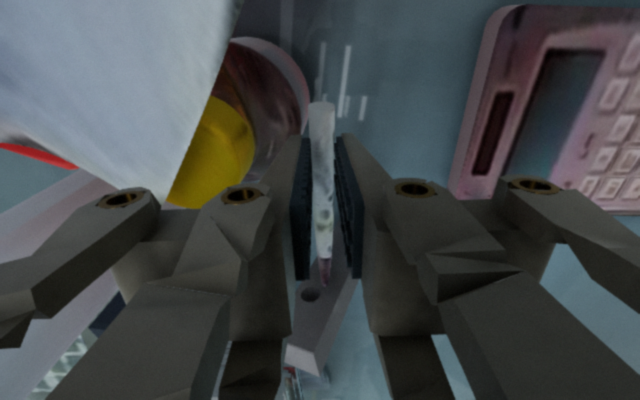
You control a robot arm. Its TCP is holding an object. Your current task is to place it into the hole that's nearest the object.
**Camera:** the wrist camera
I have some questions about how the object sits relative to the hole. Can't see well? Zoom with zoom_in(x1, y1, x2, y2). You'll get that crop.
zoom_in(270, 220, 370, 320)
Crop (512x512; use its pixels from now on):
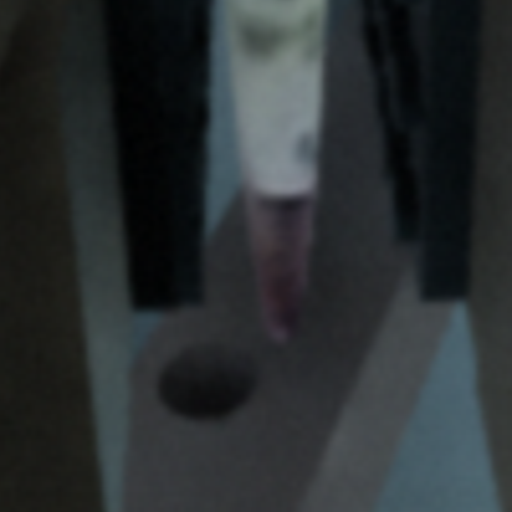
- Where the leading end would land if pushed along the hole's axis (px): [286, 349]
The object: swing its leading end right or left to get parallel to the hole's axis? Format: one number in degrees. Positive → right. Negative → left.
5
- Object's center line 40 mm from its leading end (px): [276, 75]
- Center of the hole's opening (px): [208, 379]
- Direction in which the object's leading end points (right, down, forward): [0.02, 0.78, 0.63]
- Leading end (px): [281, 327]
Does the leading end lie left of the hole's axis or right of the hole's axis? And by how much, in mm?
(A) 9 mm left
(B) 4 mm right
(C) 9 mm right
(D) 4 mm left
C
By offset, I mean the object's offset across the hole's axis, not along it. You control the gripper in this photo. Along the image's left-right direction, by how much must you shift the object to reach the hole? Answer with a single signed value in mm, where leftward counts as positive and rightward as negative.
+9 mm
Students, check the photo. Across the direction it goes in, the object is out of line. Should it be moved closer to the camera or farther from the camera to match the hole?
Closer
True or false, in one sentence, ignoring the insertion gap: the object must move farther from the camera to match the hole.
False, it must not move farther from the camera.
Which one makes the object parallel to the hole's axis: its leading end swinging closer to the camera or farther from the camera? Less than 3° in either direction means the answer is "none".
Closer
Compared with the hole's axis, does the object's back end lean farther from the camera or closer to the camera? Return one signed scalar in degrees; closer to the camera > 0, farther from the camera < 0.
8
